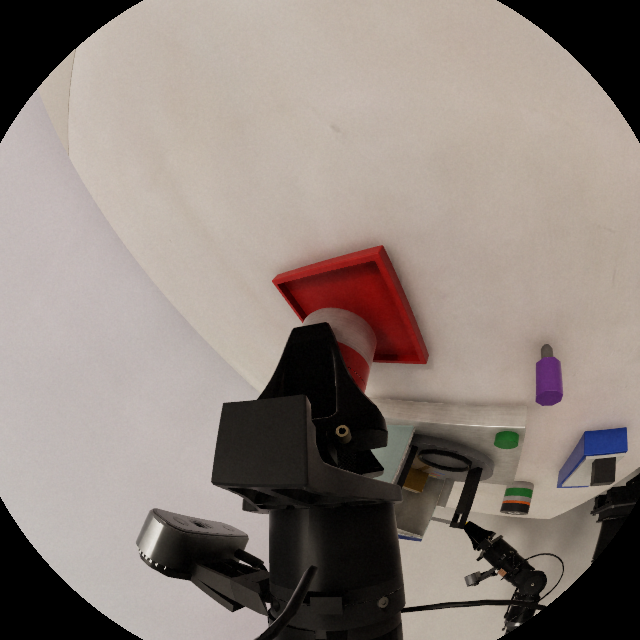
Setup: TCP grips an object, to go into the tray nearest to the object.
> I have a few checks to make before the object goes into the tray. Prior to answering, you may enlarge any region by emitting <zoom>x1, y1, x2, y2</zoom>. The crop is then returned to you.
<zoom>240, 210, 490, 460</zoom>
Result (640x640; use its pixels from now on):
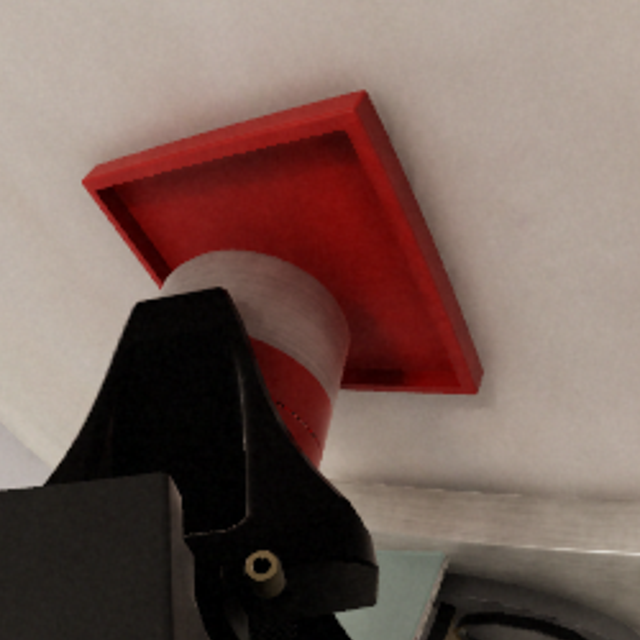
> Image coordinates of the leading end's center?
(255, 317)
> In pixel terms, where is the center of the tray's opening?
(275, 286)
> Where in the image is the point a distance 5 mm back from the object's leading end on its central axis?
(250, 331)
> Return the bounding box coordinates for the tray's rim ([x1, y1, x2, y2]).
[93, 127, 462, 388]
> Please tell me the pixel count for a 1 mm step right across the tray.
3.7
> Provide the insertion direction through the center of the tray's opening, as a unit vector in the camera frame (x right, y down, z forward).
[0.47, -0.69, 0.55]
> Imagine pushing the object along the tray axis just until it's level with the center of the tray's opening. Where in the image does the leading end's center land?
(268, 296)
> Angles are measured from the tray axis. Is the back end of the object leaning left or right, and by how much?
Right, 9°
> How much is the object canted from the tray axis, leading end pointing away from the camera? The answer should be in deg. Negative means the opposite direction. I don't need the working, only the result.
6
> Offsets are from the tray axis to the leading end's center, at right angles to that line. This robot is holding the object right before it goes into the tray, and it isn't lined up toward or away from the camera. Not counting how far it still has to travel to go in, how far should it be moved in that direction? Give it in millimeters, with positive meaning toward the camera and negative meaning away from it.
+6 mm
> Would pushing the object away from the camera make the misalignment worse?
Yes
